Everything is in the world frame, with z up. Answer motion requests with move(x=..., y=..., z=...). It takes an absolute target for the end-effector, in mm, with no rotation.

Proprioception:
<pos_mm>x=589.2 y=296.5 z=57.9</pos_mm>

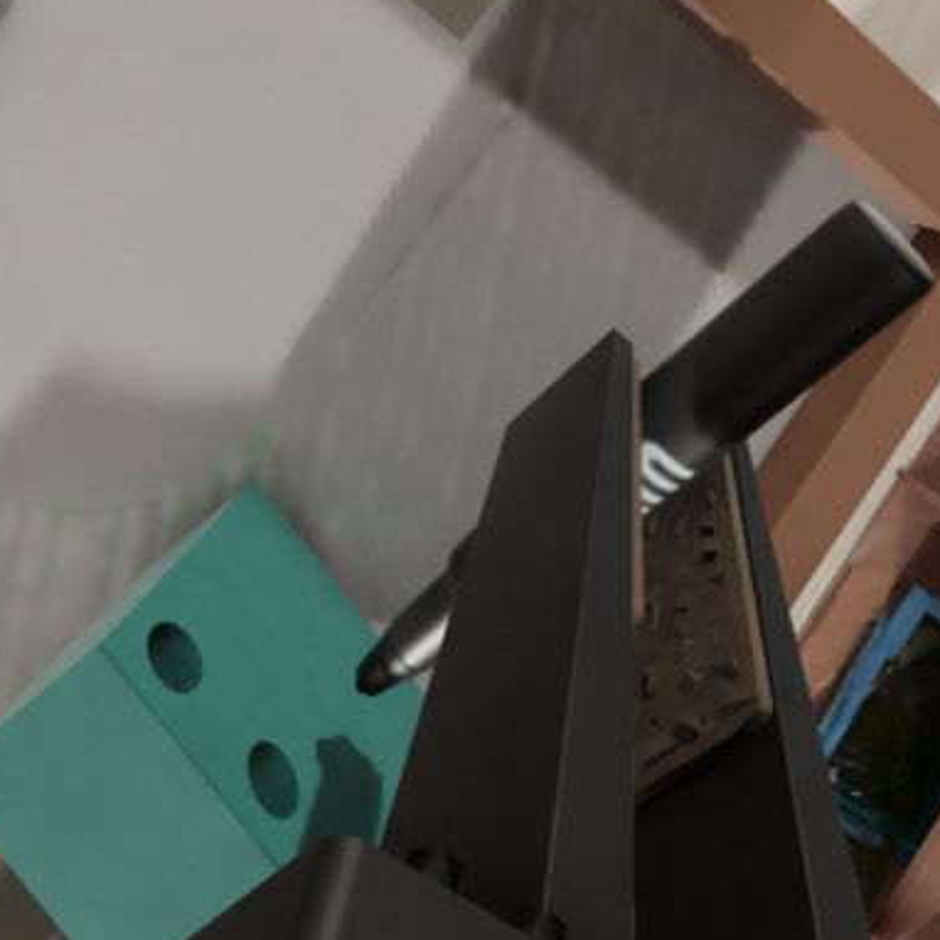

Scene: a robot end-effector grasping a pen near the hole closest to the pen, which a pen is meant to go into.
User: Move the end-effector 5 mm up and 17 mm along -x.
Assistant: move(x=572.2, y=296.5, z=62.9)
